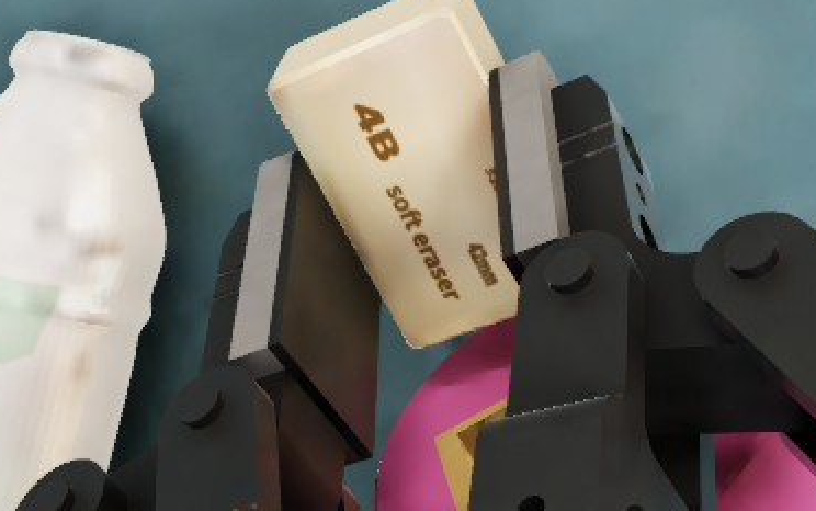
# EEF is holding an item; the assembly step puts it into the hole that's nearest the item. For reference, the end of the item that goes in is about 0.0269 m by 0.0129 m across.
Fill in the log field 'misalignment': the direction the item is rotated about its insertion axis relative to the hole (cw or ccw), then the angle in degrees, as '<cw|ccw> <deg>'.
cw 16
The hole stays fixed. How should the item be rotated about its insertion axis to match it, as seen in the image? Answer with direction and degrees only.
counterclockwise 16 degrees
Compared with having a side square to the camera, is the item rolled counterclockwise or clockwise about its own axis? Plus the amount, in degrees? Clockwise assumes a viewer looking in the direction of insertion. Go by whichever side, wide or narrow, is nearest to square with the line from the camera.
18° clockwise
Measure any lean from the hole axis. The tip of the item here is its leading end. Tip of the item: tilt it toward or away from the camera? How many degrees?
Away, 5°
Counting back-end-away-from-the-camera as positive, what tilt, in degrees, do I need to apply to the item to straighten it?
-5 degrees
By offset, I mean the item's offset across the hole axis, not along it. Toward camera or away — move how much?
20.0 mm toward the camera.
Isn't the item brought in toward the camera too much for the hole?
No
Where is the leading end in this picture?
(505, 300)
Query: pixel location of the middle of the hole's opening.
(568, 411)
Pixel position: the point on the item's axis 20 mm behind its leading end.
(440, 181)
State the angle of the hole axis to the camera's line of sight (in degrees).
53
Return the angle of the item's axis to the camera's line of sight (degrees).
63
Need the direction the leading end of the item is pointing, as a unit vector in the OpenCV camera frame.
[0.44, 0.84, 0.31]
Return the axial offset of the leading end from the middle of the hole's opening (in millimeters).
6.2
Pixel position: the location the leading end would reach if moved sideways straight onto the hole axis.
(547, 375)
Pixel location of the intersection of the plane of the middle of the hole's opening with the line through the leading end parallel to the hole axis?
(525, 334)
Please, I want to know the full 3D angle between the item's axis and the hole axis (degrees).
5
